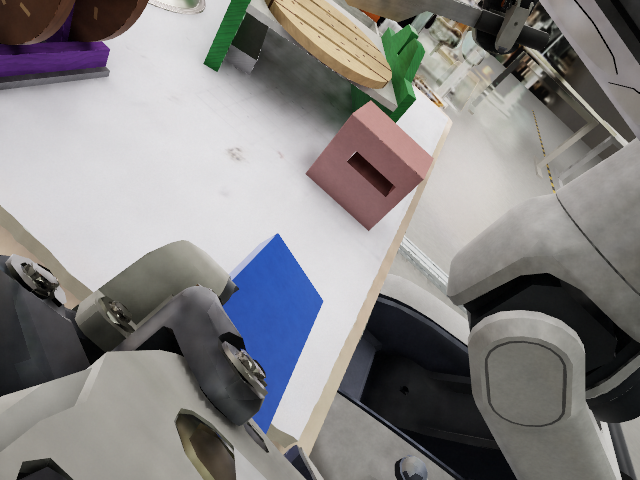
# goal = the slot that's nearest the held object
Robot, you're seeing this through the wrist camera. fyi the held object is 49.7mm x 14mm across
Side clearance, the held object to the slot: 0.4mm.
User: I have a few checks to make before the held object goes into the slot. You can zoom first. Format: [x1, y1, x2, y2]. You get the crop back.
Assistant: [100, 50, 450, 400]
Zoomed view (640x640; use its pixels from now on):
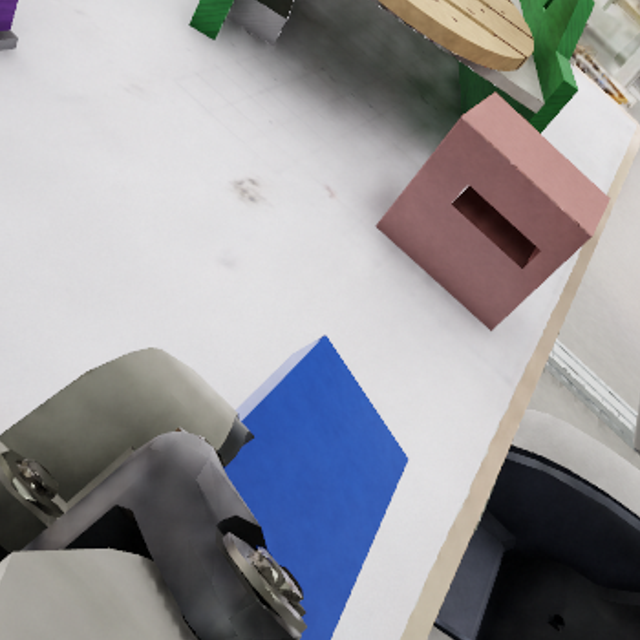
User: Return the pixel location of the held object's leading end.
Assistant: (351, 406)
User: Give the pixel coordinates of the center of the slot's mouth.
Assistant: (495, 227)
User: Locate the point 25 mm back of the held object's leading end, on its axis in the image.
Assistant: (327, 441)
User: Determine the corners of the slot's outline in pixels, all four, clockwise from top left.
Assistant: (468, 184), (541, 250), (522, 269), (451, 204)
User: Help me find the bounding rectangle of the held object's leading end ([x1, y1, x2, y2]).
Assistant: [292, 333, 409, 475]
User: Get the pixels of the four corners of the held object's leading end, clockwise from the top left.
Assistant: (292, 353), (326, 333), (409, 459), (375, 475)
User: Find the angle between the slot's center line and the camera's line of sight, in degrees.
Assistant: 25
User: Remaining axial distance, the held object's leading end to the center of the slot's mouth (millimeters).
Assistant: 172 mm
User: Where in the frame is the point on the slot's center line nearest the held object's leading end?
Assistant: (351, 407)
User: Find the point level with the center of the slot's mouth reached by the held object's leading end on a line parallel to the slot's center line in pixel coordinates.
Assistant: (495, 226)
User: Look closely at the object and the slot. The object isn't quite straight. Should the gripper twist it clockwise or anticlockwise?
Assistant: anticlockwise
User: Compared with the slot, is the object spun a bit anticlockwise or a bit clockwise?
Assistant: clockwise
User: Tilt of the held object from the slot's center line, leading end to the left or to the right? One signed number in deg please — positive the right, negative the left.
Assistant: -9
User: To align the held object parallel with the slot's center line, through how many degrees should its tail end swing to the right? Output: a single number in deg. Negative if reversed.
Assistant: -9
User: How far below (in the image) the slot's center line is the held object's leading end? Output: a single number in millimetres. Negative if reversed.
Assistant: 0
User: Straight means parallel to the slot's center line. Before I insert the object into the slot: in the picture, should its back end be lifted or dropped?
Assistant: Dropped
